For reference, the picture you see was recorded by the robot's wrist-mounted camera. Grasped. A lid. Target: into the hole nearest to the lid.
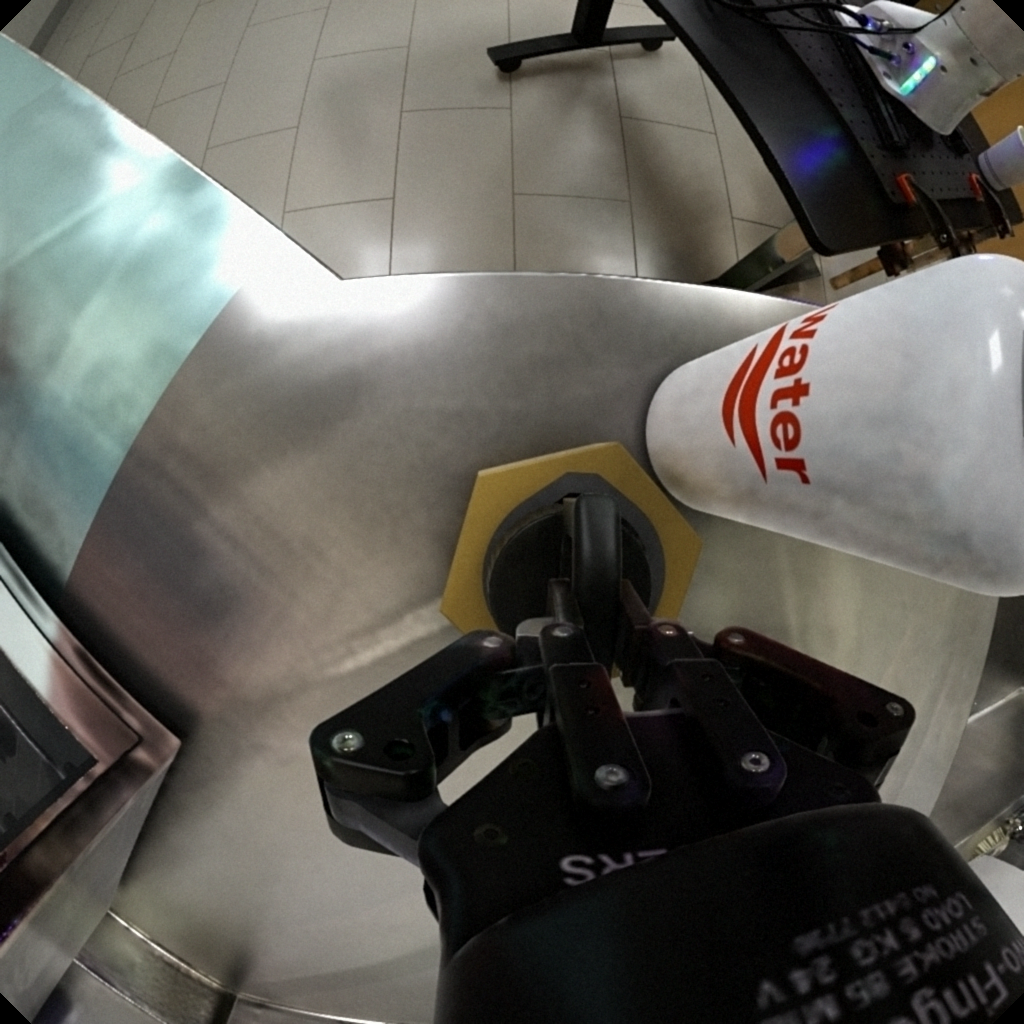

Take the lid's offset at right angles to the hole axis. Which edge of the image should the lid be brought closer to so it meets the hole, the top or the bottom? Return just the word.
bottom

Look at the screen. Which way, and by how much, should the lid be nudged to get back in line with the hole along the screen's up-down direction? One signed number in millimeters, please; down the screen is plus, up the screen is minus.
+1 mm

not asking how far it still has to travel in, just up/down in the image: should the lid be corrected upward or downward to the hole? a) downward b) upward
a

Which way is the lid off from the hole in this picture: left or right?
left

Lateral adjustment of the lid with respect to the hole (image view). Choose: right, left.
Right
